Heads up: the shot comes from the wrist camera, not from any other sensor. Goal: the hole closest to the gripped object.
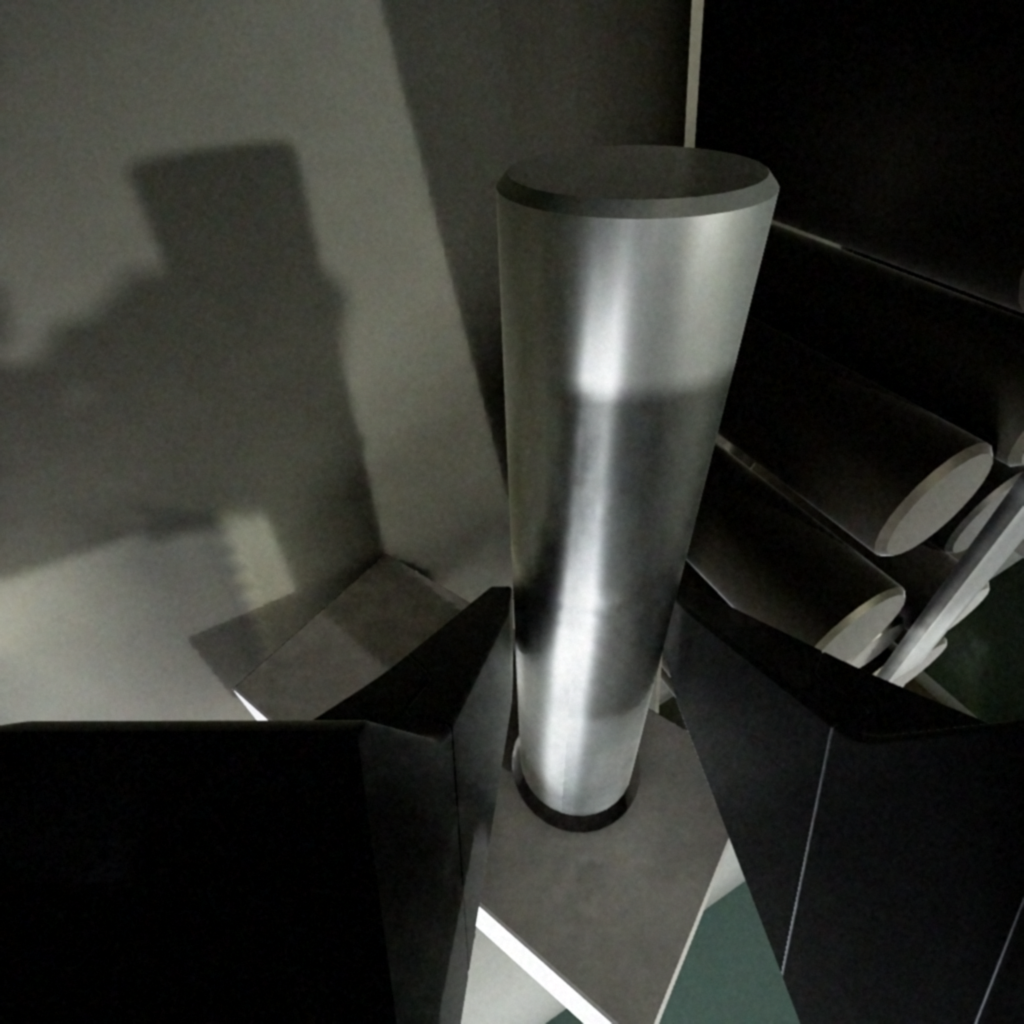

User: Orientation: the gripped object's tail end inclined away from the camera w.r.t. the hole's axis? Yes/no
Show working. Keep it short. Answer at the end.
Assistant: If it were straight, the gripped object would be seen about 22° from end-on
It's seen about 25° from end-on
Its tail end leans 25 - 22 = 3° away from the camera, so its leading end points toward the camera
Final answer: yes

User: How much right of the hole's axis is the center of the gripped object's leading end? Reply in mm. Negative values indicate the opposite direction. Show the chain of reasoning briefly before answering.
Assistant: Leading end at [575, 758], hole at [575, 762]
Gap along the axis ≈ 1.5 mm
Pushed straight in, it lands at [575, 761]
Its miss has a component of 0.4 px left
Scale that way ≈ 3.96 px/mm
Offset = 0.4 / 3.96 = 0.1 mm
Final answer: -0.1

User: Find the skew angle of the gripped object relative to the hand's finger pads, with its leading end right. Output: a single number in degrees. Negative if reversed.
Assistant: 0

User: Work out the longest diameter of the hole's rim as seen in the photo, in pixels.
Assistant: 133 px

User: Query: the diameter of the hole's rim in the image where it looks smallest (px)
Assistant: 124 px

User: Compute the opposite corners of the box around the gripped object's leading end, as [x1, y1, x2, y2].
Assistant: [520, 707, 631, 817]

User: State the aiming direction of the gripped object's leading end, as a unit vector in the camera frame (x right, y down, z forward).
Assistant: [0.03, 0.75, 0.66]

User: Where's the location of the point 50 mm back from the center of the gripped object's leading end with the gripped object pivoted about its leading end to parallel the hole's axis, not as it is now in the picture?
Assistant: [586, 653]

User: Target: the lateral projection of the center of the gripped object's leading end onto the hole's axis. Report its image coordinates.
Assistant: [575, 759]
